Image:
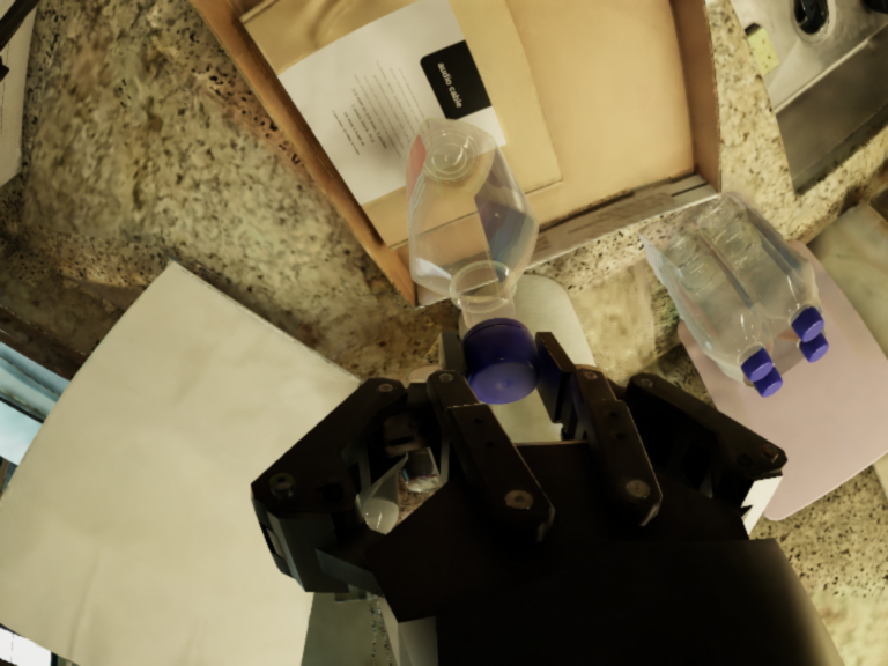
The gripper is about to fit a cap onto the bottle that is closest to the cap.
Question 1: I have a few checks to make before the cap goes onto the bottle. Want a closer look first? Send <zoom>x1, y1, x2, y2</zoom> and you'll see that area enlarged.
<zoom>420, 250, 580, 410</zoom>
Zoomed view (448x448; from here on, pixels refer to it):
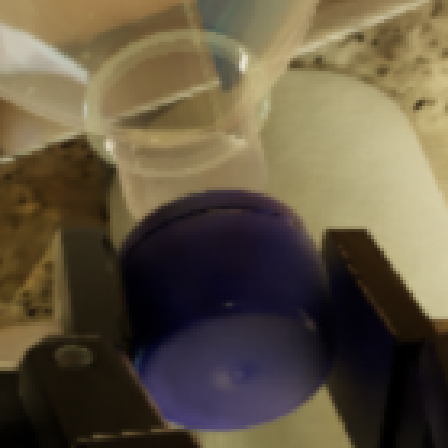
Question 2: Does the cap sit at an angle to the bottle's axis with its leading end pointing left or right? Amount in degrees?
Right, 2°
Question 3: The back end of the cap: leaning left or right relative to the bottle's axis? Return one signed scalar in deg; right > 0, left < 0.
-2
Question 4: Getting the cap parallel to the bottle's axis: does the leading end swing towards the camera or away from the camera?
Towards
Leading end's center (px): (214, 260)
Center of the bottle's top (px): (196, 186)
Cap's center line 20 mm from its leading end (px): (233, 365)
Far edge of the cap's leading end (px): (229, 324)
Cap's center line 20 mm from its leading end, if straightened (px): (239, 369)
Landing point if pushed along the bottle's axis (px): (197, 186)
